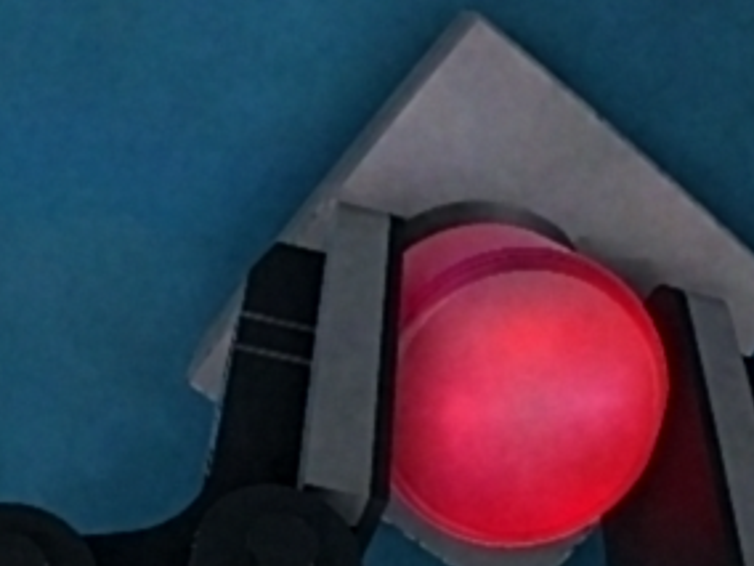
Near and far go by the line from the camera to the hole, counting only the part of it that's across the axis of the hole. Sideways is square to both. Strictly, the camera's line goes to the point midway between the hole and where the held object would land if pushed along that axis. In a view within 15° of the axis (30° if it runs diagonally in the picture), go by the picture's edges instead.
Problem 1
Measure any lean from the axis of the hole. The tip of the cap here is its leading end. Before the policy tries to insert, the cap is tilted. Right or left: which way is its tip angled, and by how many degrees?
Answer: Left, 6 degrees
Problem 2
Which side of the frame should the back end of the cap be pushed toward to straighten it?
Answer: Left
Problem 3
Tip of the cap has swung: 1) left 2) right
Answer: 1
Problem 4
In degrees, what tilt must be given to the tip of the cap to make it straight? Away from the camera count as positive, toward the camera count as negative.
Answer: -3°
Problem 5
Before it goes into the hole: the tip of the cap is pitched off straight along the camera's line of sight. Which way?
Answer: Away from the lens
